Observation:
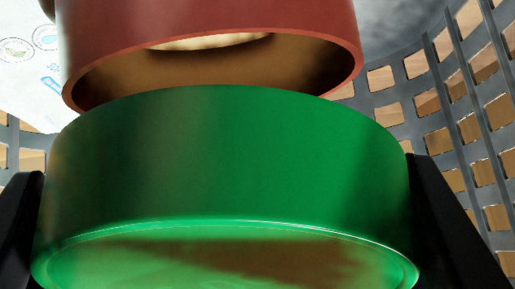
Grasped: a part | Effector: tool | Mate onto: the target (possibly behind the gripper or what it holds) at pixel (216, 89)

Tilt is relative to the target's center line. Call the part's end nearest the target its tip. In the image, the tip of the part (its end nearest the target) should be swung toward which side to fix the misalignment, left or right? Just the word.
left
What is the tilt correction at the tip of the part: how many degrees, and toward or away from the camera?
18° toward the camera
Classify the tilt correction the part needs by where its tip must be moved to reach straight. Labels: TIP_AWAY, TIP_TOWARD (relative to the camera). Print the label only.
TIP_TOWARD
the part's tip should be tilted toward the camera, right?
yes
